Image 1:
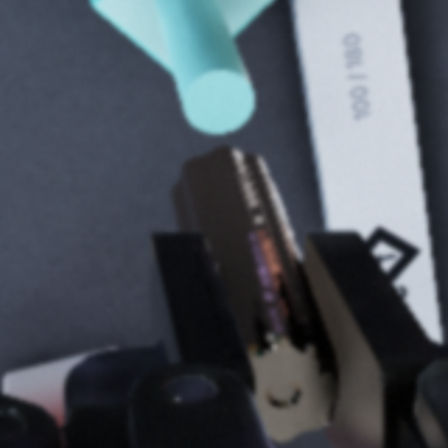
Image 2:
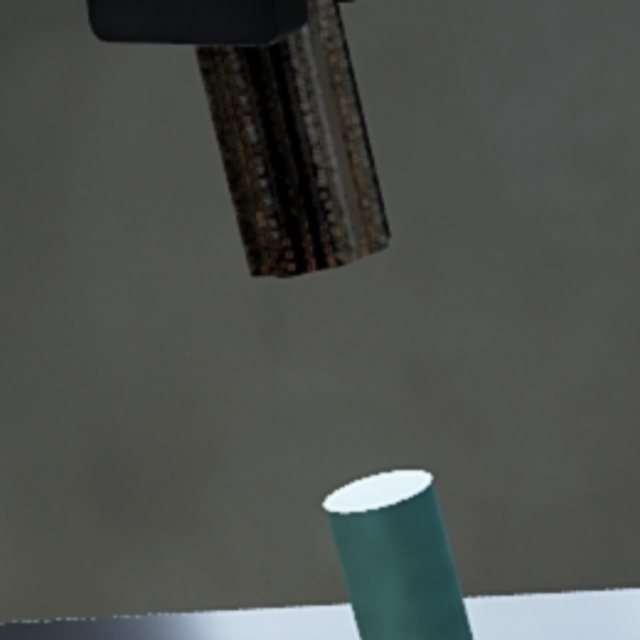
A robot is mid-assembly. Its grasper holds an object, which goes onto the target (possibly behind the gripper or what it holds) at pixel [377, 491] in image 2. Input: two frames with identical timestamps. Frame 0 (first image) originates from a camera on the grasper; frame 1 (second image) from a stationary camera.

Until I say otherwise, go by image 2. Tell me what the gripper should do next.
Move the object 0.6 mm left and 3.6 mm toward the camera. Then guide it straight on.
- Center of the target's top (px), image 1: (219, 102)
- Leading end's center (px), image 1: (223, 192)
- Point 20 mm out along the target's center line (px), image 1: (240, 165)
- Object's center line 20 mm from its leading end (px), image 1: (246, 270)
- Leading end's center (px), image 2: (321, 255)
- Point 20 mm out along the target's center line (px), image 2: (329, 310)
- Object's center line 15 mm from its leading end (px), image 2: (287, 112)
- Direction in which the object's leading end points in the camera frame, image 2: [0.22, 0.91, 0.36]
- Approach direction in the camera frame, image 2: [0.25, 0.90, 0.35]
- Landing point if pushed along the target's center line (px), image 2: (380, 480)
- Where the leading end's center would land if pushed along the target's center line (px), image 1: (198, 110)
